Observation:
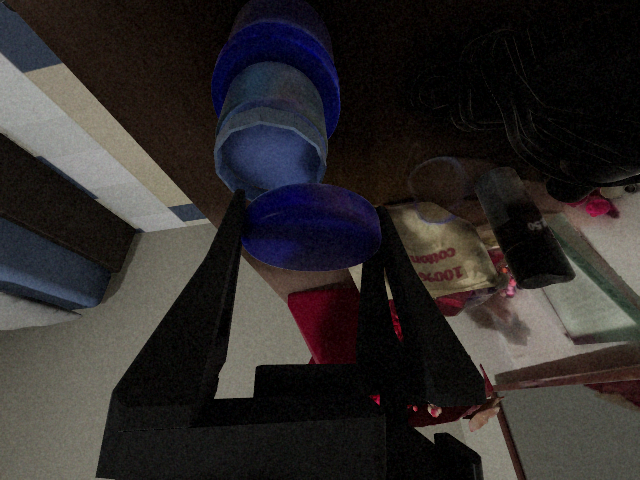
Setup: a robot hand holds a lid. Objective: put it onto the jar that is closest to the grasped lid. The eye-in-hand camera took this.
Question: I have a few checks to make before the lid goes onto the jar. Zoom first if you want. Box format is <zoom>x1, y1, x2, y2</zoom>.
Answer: <zoom>140, 0, 470, 330</zoom>
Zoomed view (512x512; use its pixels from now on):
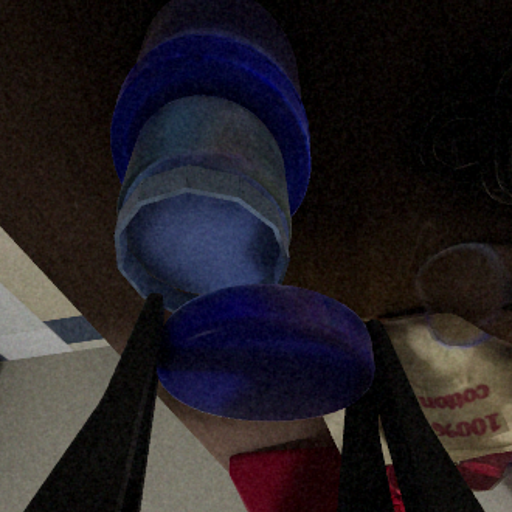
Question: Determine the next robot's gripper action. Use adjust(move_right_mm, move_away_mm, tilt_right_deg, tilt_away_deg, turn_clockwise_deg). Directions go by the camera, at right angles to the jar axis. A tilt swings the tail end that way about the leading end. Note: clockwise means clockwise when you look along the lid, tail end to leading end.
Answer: adjust(-19.0, -3.0, 1, -4, 0)
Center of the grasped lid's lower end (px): (265, 345)
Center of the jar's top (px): (204, 265)
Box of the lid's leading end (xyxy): [162, 279, 365, 388]
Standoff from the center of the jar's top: 0.0281 m
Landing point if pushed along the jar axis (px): (263, 275)
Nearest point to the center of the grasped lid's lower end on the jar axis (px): (198, 337)
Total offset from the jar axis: 0.0192 m
